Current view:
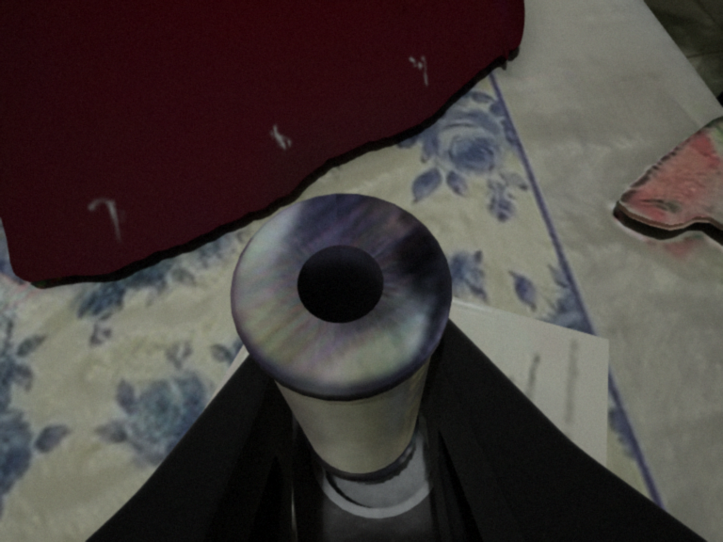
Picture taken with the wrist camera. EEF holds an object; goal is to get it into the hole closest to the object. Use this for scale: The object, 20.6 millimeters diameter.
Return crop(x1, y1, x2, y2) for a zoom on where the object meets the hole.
crop(100, 70, 540, 510)
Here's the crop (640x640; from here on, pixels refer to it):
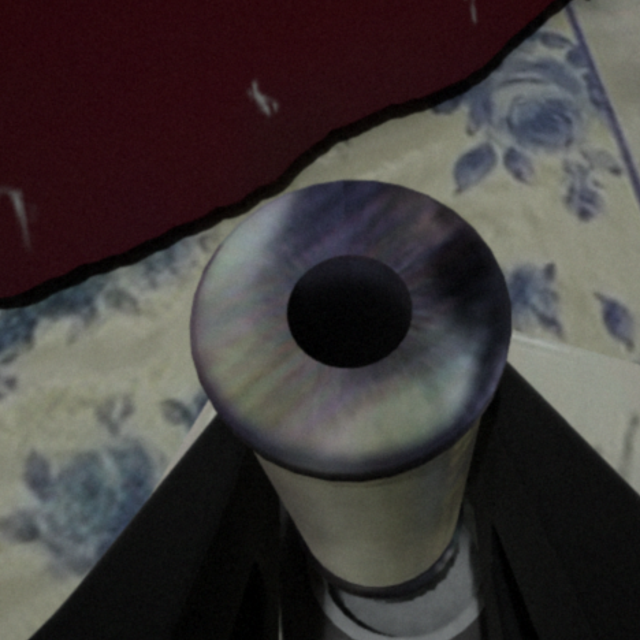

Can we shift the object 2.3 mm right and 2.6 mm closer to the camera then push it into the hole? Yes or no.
No. Swing the object's tail end 6° farther from the camera, pivoting on its leading end. Then make that move, and push it straight in.

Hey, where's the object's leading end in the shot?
(379, 513)

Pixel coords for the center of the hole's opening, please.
(402, 548)

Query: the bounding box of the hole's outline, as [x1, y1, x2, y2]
[318, 469, 486, 637]

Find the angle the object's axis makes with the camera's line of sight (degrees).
12°

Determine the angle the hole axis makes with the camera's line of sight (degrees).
16°

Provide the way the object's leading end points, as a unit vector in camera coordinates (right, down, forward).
[0.03, 0.45, 0.89]

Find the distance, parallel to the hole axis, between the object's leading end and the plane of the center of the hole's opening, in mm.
7.8 mm

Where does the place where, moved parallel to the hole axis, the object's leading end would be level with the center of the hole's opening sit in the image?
(382, 531)
